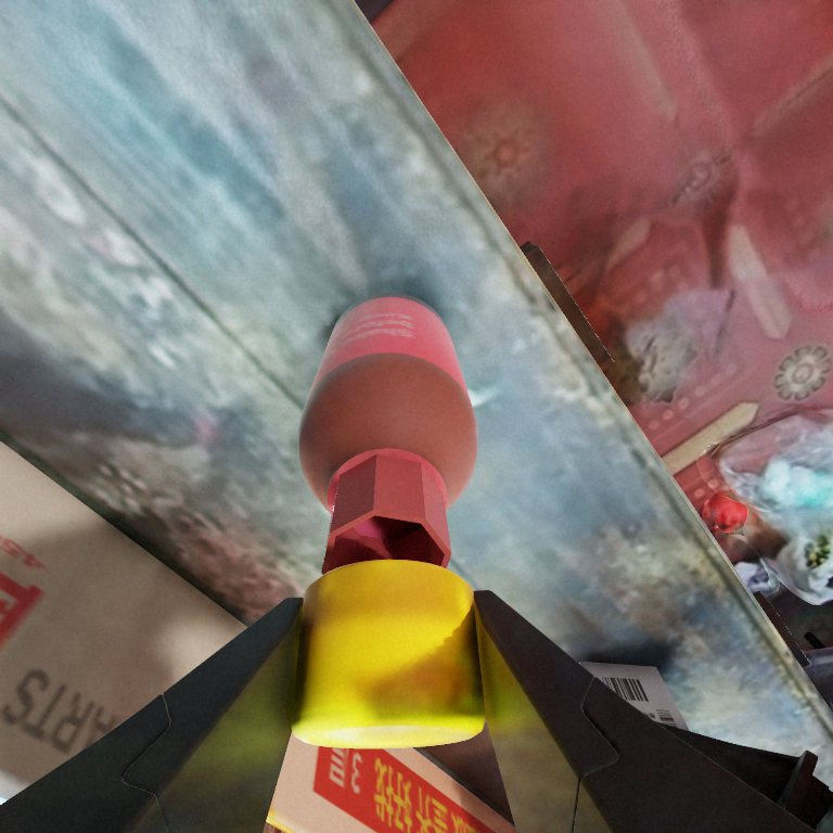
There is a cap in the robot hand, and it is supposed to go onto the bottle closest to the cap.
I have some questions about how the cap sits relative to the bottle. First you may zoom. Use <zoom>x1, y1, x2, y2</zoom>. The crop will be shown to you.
<zoom>260, 420, 580, 740</zoom>
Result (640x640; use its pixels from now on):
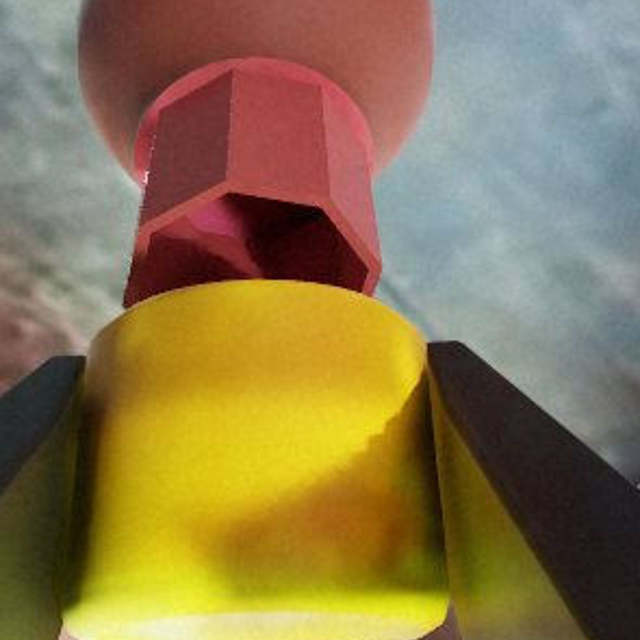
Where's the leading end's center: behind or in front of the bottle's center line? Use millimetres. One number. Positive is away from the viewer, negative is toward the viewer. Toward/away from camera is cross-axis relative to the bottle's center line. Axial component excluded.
-0.1
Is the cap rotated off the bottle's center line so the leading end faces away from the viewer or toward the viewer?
Toward
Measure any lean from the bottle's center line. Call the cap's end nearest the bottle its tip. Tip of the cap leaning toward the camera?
Yes
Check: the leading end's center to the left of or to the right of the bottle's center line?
Right
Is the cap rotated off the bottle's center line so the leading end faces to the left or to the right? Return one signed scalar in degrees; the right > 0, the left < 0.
-1
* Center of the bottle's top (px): [251, 286]
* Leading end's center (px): [258, 337]
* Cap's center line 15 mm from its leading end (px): [257, 495]
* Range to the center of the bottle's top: 12.0 cm
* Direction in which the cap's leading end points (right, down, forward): [-0.03, -0.79, 0.61]
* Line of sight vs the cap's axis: 70°
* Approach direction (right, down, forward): [-0.04, -0.43, 0.90]
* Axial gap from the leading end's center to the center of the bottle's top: 7.8 mm
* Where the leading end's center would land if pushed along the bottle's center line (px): [258, 286]
